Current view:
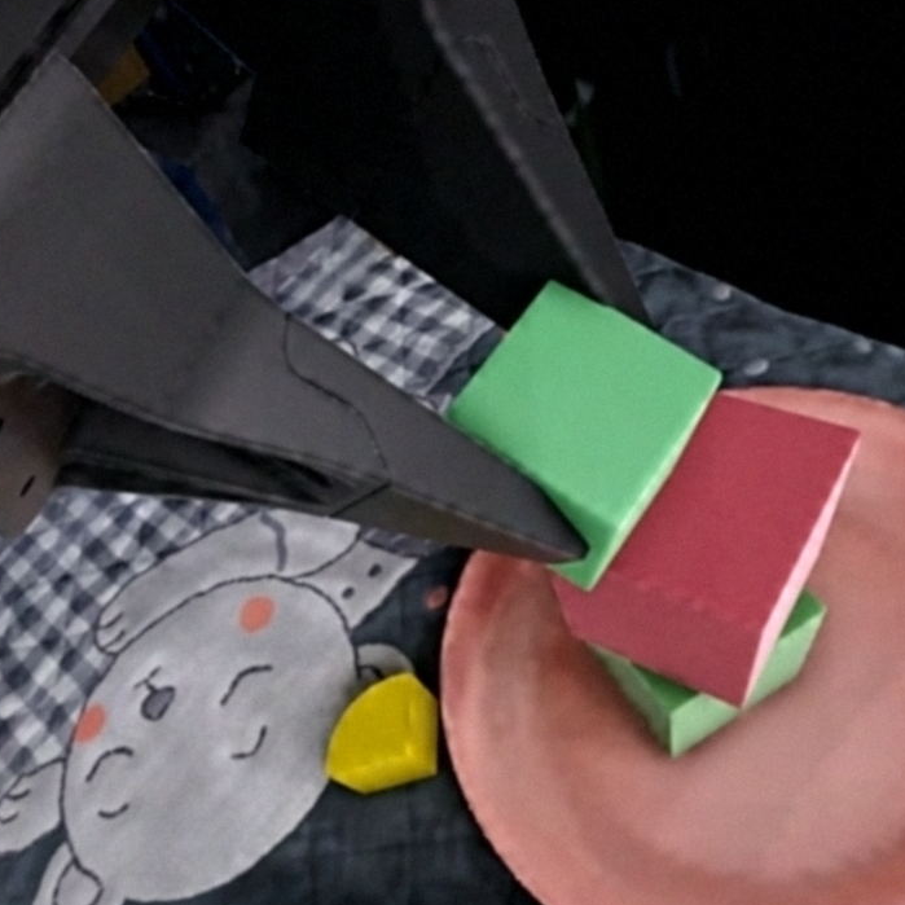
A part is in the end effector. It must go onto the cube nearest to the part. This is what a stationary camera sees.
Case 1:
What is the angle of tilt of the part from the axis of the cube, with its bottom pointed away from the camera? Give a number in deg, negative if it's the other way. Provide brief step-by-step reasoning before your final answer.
Bottom at [563, 487]
20 mm back along its center line: [577, 428]
If it were straight, that would be at [543, 409]
The difference has a component of 19.3 px closer to the camera
At about 5.07 px/mm, that's 19.3 / 5.07 = 3.8 mm
Its top leans asin(3.8 / 20) = 11° that way, so its bottom points farther from the camera
=> +11
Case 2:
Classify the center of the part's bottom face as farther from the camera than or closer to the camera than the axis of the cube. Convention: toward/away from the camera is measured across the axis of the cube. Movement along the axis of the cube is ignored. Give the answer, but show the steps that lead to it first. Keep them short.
Bottom at [563, 487], cube at [696, 485]
Gap along the axis ≈ 20.8 mm
Pushed straight on, it lands at [579, 548]
Its miss has a component of 47.1 px closer to the camera
Scale that way ≈ 4.02 px/mm
Offset = 47.1 / 4.02 = 11.7 mm
=> Closer
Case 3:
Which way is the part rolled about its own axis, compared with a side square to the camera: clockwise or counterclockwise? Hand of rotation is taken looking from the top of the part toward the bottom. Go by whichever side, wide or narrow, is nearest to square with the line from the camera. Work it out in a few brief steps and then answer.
Across its bottom, its midline runs from [497, 446] to [631, 530]
Square to the camera, that would run from [486, 470] to [641, 505]
So it's rolled about 21° clockwise
=> Clockwise
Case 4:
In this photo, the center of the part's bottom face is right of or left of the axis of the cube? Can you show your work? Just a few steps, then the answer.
Bottom at [563, 487], cube at [696, 485]
Gap along the axis ≈ 20.8 mm
Pushed straight on, it lands at [579, 548]
Its miss has a component of 123.0 px left
Scale that way ≈ 4.88 px/mm
Offset = 123.0 / 4.88 = 25.2 mm
=> Left
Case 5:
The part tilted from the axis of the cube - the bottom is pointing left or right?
Left
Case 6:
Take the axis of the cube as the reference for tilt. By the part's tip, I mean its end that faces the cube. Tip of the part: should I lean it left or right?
Right.
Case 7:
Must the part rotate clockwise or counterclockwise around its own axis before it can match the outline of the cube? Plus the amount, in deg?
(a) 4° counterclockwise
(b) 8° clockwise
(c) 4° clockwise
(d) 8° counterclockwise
a
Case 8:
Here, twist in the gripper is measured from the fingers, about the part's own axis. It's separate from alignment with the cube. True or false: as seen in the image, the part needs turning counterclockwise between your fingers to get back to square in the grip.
True
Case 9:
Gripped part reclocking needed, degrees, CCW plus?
+10°
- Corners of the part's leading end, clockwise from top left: [541, 389], [671, 469], [588, 593], [452, 506]
